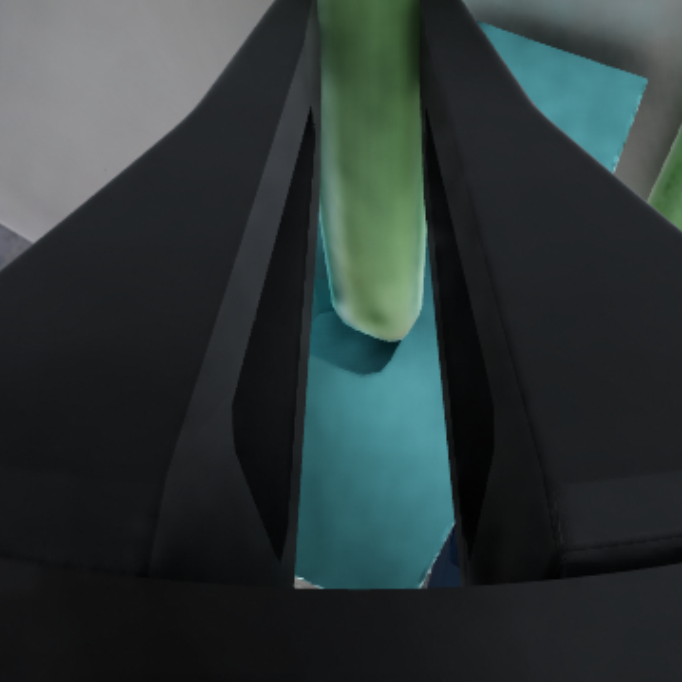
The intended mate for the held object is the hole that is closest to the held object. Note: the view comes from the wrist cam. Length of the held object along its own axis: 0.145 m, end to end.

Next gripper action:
Tilt the held object's back end 12° nearer to the camera, pivoting on its leading end. Shift the held object 5.5 mm to the left. Then slide it straight in.
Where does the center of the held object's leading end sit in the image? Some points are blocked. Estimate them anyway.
(377, 317)
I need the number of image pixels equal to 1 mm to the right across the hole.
5.9
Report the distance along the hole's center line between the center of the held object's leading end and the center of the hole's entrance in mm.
3.3 mm
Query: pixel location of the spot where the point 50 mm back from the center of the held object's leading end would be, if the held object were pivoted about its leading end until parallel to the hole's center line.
(368, 195)
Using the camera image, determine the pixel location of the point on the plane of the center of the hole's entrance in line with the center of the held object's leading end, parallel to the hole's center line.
(378, 323)
